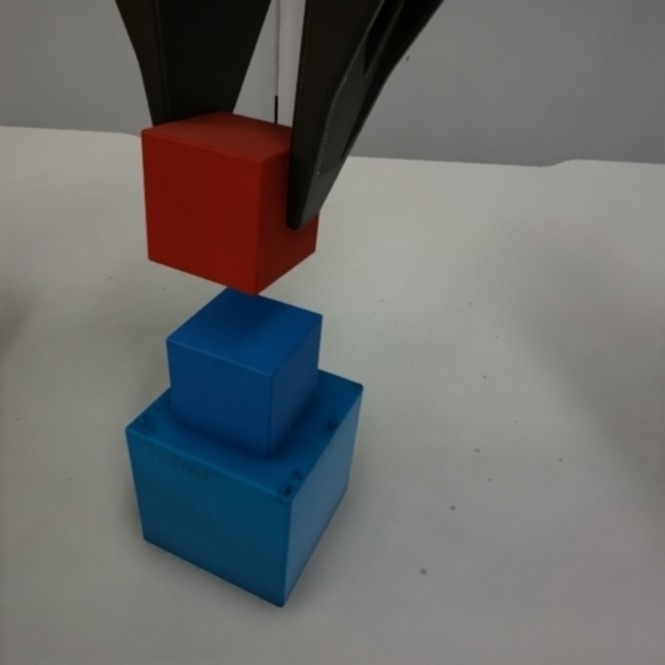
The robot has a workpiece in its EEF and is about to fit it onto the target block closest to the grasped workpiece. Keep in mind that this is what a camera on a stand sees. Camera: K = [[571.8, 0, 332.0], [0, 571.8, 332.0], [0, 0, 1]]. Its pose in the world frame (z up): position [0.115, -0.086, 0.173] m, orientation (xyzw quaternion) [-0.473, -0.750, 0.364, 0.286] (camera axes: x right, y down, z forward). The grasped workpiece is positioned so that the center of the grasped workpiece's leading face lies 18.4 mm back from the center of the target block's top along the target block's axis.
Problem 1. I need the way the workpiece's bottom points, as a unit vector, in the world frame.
[0.06, -0.01, -1.00]

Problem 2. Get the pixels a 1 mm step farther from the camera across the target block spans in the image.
2.2

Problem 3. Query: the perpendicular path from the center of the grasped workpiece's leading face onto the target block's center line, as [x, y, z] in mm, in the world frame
[0.2, 3.4, 0.0]

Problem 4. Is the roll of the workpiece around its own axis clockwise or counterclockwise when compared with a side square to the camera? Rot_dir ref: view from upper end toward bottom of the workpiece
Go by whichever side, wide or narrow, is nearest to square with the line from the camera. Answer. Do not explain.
Clockwise

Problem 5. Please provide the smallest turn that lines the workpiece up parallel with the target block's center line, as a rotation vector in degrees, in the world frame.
[1, 4, 0]

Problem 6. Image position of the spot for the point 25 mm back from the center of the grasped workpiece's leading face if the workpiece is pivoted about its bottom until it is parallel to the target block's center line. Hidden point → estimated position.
(234, 151)

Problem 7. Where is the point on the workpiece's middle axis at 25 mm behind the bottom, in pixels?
(239, 149)

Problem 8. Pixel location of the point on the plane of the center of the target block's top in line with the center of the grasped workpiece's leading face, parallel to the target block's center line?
(236, 320)

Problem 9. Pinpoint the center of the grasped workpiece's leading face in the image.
(236, 256)

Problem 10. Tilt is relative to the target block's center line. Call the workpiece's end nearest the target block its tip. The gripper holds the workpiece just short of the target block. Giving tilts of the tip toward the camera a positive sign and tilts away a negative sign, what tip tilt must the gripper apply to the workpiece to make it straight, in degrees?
-3°

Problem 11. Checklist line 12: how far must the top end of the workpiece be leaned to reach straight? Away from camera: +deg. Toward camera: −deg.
-3°

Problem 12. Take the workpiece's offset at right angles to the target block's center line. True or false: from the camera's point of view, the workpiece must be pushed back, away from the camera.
False

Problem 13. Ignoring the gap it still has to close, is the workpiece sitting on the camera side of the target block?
No

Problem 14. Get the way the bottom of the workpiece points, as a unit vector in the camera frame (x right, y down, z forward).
[-0.12, 0.84, 0.52]

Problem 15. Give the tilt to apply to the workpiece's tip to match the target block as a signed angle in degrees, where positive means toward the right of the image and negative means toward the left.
+2°

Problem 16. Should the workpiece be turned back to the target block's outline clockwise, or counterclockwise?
counterclockwise

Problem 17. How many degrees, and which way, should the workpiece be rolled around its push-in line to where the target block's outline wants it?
2° counterclockwise.

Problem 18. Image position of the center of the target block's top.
(248, 324)

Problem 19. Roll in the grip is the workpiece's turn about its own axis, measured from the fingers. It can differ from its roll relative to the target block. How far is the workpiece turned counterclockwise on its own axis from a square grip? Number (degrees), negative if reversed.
-2

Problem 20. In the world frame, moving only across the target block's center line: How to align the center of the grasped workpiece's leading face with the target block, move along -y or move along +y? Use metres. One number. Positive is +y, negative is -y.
0.003
